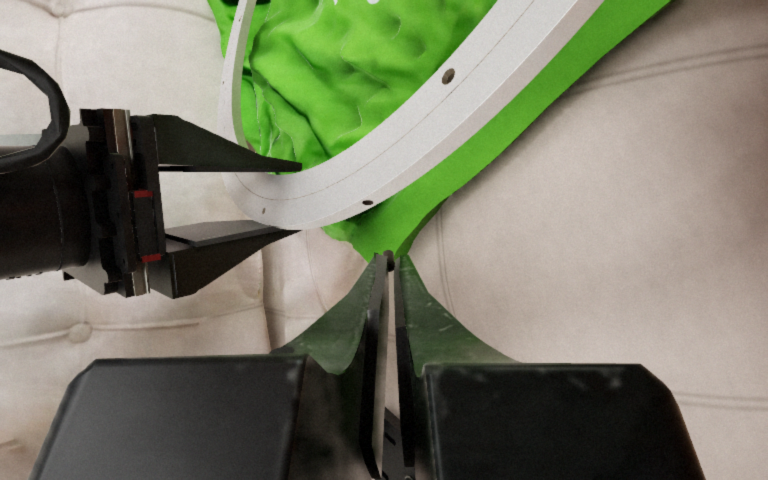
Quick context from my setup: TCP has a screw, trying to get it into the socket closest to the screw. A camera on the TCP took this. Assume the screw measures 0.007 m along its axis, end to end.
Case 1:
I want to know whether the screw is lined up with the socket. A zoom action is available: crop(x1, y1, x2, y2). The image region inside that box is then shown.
crop(310, 150, 460, 300)
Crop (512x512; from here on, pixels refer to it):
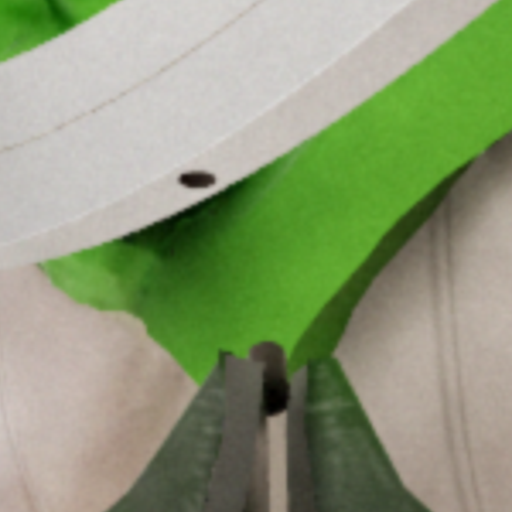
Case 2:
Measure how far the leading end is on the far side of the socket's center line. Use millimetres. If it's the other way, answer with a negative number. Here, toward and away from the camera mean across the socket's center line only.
-4
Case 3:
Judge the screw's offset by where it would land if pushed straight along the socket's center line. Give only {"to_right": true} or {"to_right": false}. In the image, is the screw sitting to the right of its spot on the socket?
{"to_right": true}
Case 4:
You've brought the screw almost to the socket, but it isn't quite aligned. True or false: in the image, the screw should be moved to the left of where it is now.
True
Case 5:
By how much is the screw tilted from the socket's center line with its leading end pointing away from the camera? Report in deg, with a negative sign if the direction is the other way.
26
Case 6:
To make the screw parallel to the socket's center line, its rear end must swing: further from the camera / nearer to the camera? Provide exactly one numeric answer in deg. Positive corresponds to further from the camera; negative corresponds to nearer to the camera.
26
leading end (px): (266, 355)
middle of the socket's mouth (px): (197, 180)
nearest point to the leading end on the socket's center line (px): (197, 367)
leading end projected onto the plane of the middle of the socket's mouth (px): (263, 165)
